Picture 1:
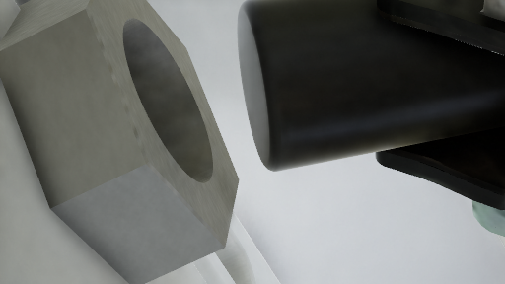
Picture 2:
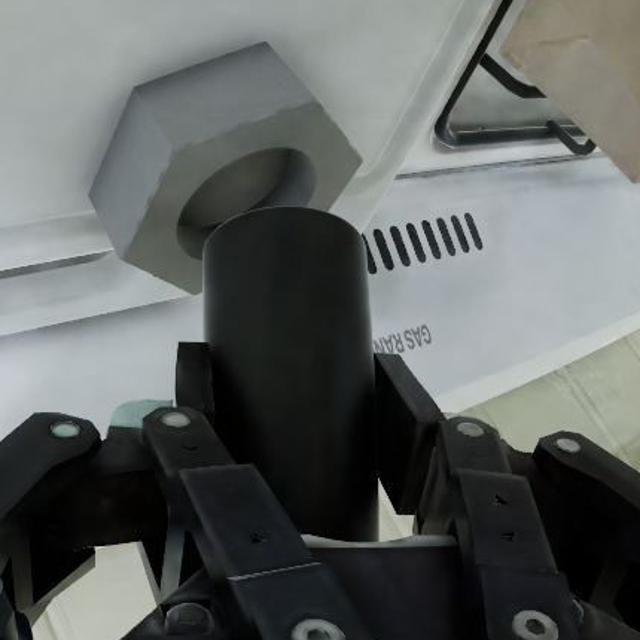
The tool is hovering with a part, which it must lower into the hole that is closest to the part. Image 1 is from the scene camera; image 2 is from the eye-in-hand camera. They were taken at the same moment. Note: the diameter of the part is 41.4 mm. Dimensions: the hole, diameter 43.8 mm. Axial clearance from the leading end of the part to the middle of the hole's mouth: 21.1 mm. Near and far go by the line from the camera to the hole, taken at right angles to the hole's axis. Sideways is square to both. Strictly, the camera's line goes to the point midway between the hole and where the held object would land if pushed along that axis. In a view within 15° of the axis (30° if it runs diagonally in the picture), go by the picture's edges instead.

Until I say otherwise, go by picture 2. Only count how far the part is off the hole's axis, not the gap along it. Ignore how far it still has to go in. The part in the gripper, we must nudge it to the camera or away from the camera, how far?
Away from the camera, 6.9 mm.
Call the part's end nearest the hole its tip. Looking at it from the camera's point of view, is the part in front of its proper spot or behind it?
front
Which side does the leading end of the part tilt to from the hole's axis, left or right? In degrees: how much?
26° right
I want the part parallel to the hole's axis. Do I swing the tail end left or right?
Right
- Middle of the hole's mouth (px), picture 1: [169, 100]
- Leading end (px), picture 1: [252, 86]
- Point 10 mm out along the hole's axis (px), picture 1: [205, 82]
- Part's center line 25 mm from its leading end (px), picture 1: [355, 70]
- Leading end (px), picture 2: [284, 250]
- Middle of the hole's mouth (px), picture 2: [248, 207]
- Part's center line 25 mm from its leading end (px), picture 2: [287, 339]
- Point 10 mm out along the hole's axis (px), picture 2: [265, 233]
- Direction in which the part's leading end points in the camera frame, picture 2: [0.05, -0.89, 0.46]
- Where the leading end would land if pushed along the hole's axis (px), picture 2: [245, 192]
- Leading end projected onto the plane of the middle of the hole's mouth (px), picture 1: [174, 123]
